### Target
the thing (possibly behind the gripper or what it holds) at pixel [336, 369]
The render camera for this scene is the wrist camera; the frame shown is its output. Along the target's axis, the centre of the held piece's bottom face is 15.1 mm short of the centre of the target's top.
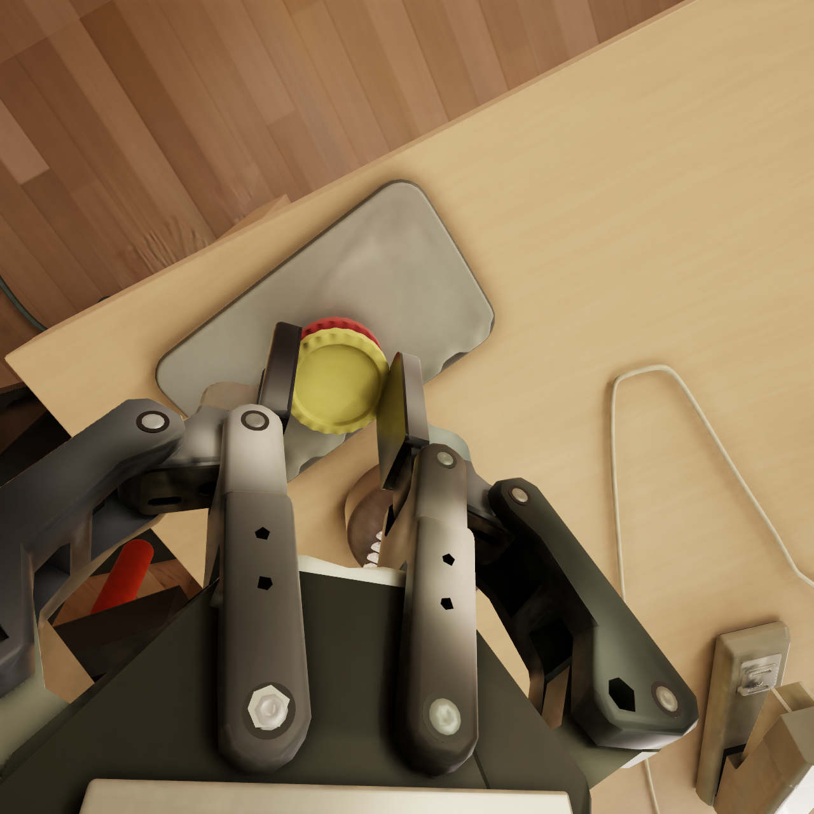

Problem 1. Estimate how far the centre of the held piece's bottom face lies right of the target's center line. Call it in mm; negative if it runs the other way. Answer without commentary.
-0.3
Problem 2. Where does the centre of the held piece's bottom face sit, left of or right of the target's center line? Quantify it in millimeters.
0.3 mm left
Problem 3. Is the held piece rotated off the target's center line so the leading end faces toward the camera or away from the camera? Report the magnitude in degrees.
2 degrees toward
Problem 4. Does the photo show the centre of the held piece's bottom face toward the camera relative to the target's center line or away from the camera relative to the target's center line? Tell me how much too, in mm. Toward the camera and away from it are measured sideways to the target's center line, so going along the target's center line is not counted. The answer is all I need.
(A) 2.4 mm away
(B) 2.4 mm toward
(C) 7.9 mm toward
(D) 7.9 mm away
B
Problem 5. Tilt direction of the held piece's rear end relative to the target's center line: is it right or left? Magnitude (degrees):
1 degree right
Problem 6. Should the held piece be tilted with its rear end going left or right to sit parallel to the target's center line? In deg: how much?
1 degree left
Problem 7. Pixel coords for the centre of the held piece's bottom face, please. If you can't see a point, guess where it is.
(336, 378)
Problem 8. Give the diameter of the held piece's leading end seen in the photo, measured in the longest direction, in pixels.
107
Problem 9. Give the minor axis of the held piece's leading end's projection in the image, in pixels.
98
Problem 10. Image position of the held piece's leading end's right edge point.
(389, 373)
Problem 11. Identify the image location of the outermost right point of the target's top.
(385, 364)
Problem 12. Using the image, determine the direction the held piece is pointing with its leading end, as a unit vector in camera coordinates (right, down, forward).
[-0.17, -0.42, 0.89]
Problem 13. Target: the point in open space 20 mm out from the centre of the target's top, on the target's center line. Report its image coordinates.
(338, 392)
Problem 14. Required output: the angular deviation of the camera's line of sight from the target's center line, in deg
20
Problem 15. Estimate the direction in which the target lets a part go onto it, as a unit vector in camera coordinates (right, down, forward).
[-0.15, -0.40, 0.90]
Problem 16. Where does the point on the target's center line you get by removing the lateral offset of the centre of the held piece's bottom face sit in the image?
(338, 386)
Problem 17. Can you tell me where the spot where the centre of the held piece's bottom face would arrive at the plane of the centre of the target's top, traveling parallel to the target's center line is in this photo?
(334, 362)
